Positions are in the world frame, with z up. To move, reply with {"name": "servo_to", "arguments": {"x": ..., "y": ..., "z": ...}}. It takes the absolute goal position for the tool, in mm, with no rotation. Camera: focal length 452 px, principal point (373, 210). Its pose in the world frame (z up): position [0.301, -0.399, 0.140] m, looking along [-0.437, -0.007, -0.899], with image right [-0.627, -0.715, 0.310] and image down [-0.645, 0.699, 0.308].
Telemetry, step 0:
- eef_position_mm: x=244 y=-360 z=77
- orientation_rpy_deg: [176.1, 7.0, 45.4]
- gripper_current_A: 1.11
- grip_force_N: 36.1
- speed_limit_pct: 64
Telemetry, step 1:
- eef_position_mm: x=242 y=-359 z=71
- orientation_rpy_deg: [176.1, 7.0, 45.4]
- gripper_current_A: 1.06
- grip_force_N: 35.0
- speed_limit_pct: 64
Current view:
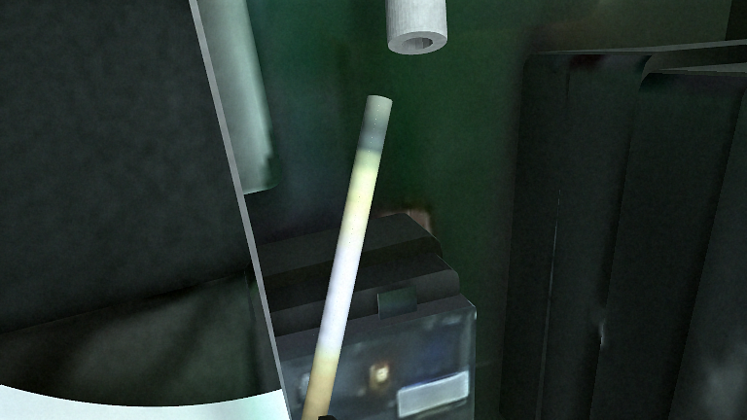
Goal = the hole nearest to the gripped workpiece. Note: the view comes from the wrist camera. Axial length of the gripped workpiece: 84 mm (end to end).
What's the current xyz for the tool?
x=242 y=-359 z=71
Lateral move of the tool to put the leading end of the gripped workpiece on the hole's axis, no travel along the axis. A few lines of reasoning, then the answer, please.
Now at x=242 y=-359 z=71
Move by x=-3 y=-5 z=5
x: 242 - 3 = 239
y: -359 - 5 = -364
z: 71 + 5 = 76
=> {"name": "servo_to", "arguments": {"x": 239, "y": -364, "z": 76}}
